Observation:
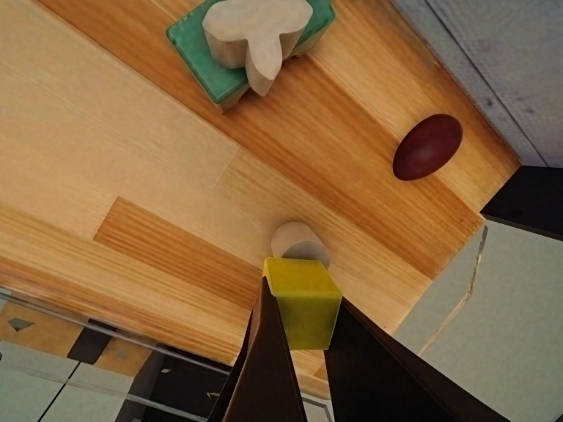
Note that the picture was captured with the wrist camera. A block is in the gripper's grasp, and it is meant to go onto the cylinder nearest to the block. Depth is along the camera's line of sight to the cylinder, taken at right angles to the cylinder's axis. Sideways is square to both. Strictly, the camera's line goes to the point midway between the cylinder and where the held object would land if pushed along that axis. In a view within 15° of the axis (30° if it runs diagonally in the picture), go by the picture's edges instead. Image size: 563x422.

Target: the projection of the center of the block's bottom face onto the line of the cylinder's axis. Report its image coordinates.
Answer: (306, 266)
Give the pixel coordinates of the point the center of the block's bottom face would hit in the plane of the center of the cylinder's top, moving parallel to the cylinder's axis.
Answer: (287, 280)
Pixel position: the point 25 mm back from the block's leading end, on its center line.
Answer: (300, 317)
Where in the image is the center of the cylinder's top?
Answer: (305, 264)
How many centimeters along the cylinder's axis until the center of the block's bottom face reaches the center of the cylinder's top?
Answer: 0.22 cm
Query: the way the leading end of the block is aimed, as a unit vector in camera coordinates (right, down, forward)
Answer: [-0.16, -0.26, 0.95]
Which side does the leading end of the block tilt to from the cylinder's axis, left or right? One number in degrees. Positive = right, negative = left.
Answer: 1
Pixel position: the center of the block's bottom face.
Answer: (288, 283)
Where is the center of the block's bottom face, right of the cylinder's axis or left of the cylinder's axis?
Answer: left
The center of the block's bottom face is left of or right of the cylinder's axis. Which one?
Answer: left
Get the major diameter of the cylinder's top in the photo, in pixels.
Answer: 54 px
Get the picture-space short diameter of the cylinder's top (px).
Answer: 46 px
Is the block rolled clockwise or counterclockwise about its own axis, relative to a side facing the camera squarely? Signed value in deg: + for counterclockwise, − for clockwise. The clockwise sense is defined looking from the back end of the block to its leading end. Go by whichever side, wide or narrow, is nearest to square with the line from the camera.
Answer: -26
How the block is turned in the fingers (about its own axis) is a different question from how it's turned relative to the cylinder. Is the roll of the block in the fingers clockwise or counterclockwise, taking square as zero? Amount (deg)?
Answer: counterclockwise, 5 degrees
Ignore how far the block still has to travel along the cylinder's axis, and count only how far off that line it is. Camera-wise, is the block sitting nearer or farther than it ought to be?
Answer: farther
